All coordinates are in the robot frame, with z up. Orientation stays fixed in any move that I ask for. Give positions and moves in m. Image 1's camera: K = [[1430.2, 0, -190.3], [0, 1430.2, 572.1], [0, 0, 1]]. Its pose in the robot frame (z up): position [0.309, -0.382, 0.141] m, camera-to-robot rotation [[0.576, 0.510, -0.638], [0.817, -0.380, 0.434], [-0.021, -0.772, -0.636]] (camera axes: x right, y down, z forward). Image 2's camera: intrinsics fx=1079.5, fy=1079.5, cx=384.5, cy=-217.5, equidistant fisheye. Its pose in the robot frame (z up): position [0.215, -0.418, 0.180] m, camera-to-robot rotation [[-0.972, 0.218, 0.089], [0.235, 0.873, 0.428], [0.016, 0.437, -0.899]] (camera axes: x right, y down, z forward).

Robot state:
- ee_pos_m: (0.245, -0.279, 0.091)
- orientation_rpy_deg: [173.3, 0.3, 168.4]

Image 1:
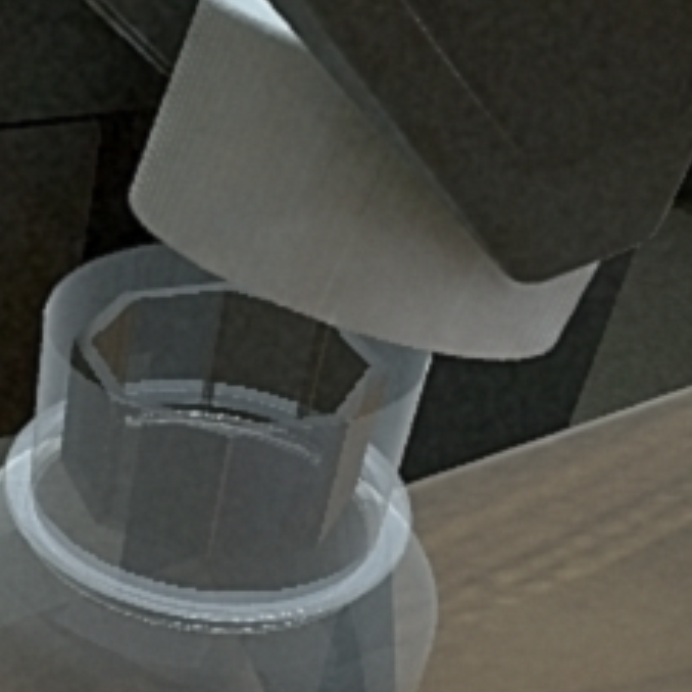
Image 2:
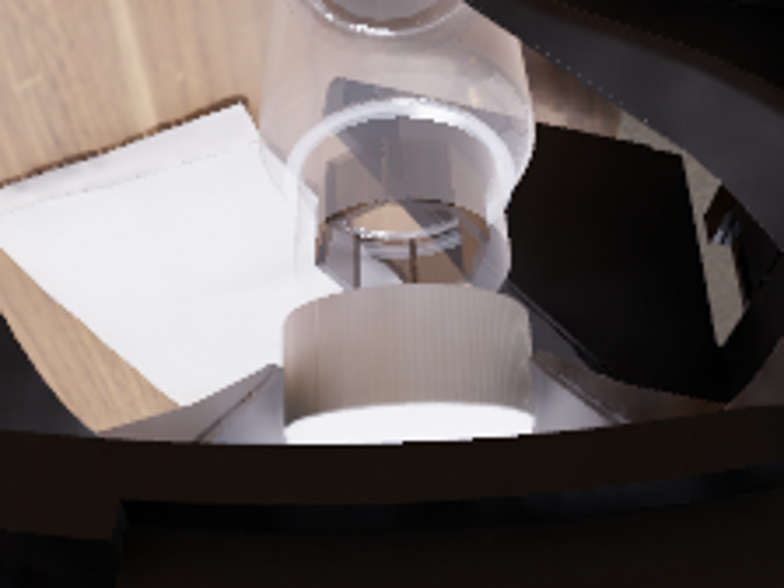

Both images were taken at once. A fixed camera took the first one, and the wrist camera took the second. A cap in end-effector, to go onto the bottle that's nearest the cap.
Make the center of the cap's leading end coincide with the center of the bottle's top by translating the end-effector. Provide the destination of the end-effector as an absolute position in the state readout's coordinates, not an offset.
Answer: (0.243, -0.289, 0.085)
